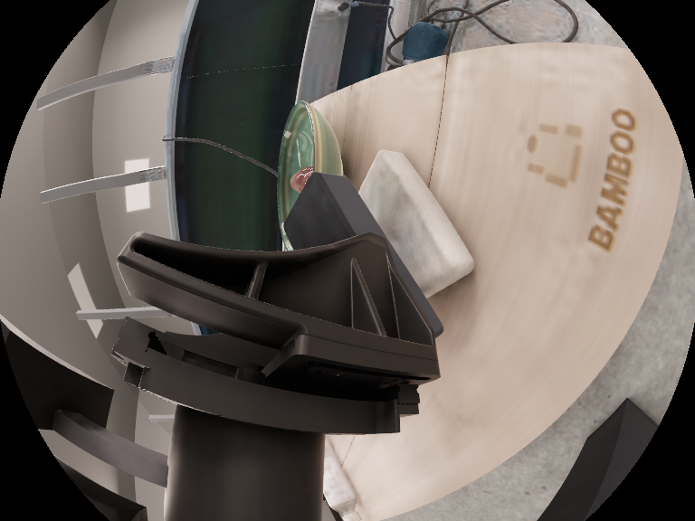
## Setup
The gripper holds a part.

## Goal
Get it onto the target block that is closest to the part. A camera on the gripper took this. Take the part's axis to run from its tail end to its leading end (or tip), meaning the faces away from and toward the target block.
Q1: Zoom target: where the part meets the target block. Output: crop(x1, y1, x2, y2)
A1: crop(220, 50, 600, 430)
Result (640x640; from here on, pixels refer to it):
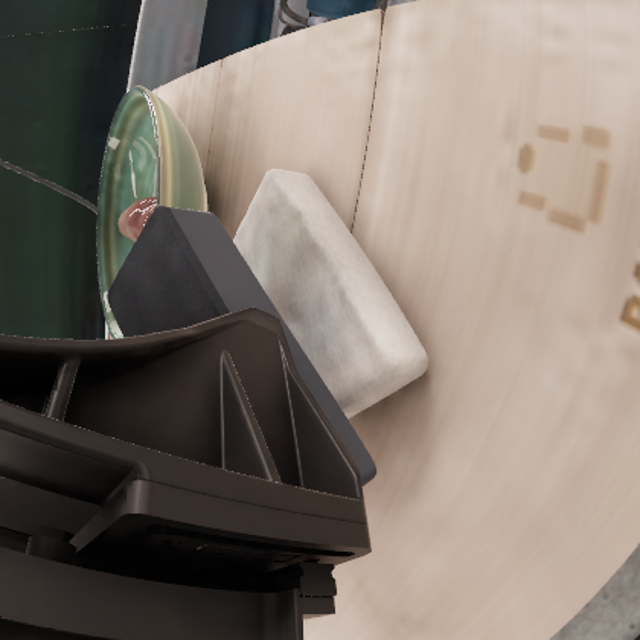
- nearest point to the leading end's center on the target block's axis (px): (242, 303)
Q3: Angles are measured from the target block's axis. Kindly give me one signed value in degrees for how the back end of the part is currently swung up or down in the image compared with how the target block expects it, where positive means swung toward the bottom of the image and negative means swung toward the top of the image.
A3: +2.3°
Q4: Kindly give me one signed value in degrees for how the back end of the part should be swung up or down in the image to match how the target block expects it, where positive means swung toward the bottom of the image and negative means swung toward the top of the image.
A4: -2.3°
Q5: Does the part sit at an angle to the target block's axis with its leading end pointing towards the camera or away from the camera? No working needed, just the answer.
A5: away
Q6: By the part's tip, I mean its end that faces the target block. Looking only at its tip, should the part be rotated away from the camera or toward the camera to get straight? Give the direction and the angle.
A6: Toward the camera, 15.9°
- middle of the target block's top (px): (282, 302)
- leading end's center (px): (243, 364)
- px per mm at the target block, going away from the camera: 1.4
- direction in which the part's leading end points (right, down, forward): [0.75, -0.11, 0.65]
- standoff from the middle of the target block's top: 18.8 mm
